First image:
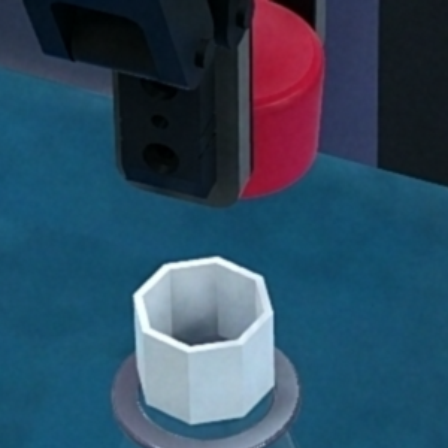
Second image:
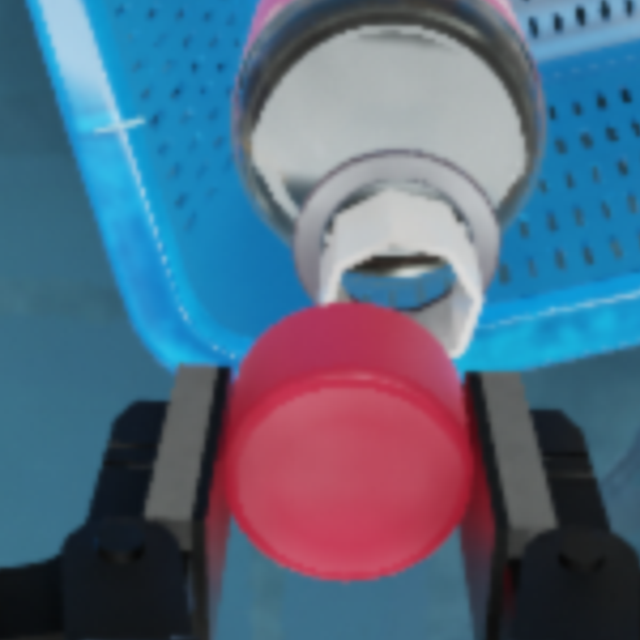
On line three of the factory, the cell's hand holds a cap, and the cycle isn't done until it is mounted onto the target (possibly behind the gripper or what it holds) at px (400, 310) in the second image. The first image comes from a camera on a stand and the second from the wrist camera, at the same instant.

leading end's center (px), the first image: (229, 138)
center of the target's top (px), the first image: (203, 304)
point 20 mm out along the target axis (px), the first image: (200, 218)
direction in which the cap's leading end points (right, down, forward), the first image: [-0.06, 0.69, 0.72]
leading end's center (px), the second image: (347, 406)
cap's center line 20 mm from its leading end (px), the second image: (347, 483)
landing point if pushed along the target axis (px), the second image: (347, 293)
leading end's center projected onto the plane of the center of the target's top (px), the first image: (233, 278)
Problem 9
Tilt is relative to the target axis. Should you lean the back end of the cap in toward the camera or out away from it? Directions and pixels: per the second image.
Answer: away
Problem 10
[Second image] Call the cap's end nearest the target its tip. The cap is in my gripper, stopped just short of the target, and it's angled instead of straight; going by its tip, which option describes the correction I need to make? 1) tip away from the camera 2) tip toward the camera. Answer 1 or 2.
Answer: 2
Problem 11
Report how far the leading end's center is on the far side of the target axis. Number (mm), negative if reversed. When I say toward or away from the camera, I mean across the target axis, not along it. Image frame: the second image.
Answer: -3
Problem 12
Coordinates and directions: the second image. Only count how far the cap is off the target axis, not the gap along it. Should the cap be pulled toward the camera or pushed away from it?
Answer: pushed
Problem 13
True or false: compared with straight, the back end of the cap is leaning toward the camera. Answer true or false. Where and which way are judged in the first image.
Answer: true
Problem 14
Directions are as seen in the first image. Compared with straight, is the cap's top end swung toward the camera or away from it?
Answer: The top end is swung toward the camera.
